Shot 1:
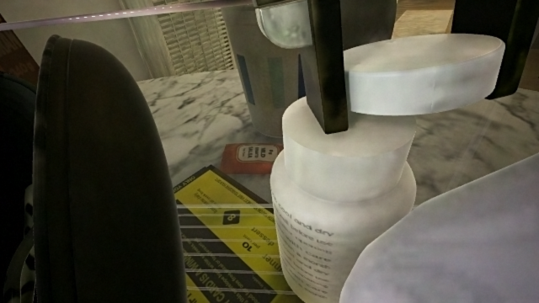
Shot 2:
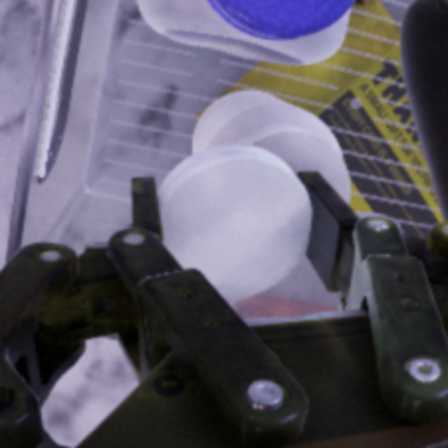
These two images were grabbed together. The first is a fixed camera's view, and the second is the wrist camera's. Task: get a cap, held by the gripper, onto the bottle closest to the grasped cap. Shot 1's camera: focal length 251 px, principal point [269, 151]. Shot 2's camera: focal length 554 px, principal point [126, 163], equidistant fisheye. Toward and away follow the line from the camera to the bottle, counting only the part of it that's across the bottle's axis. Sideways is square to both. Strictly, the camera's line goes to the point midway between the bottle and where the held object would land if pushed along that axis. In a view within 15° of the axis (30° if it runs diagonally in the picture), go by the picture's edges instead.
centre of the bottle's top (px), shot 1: [345, 116]
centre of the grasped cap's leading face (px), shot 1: [400, 86]
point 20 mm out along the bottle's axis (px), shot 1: [351, 53]
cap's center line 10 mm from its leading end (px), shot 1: [402, 55]
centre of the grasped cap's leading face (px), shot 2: [228, 216]
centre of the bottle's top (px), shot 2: [289, 196]
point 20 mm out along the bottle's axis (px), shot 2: [305, 215]
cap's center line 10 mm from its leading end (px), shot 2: [235, 231]
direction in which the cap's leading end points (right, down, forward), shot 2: [-0.02, -0.36, 0.93]
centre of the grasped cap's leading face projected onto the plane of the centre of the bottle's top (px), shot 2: [226, 211]
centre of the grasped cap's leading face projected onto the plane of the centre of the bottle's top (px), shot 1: [397, 101]

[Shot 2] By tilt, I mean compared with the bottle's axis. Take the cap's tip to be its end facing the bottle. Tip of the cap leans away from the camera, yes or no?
No

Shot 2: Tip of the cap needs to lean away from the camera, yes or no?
Yes

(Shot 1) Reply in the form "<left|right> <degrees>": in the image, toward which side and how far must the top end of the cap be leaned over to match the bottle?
right 8

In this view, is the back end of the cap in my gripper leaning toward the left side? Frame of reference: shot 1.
Yes
